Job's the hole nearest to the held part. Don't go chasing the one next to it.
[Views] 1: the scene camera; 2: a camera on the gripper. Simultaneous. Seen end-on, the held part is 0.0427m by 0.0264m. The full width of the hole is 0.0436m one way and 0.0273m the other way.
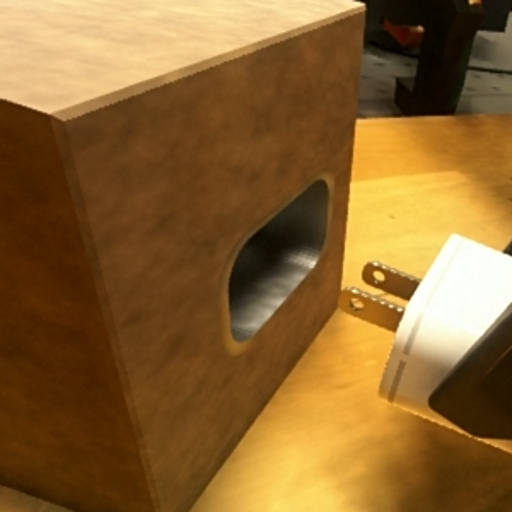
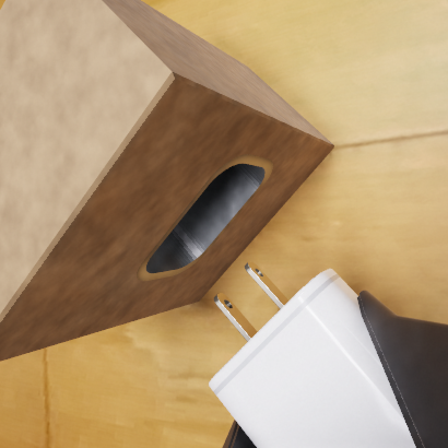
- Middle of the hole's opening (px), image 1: (285,255)
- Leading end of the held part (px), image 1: (352,282)
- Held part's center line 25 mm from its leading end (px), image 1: (455,324)
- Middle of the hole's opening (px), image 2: (207,220)
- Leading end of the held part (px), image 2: (232,279)
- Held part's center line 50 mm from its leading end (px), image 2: (365,431)
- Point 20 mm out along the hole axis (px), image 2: (250,270)
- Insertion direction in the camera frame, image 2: [-0.64, -0.67, 0.37]
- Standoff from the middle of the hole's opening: 18.5 mm
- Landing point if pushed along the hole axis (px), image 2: (193,232)
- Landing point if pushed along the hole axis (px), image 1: (275,257)

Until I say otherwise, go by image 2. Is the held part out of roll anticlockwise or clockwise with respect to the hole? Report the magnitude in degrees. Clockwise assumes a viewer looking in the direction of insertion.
Clockwise, 6.8°

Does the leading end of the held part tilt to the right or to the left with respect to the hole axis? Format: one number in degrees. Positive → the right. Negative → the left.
-1.3

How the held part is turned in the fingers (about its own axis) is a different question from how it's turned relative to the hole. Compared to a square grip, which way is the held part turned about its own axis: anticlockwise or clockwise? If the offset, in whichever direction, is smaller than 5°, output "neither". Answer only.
neither

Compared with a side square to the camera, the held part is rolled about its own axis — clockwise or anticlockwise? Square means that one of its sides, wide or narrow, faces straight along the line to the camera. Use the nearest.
Anticlockwise

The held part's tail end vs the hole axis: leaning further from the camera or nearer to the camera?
Further

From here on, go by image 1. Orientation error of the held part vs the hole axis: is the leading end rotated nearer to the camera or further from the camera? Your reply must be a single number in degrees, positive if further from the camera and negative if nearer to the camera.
-2.4

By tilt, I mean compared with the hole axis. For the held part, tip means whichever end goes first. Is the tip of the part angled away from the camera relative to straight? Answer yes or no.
no
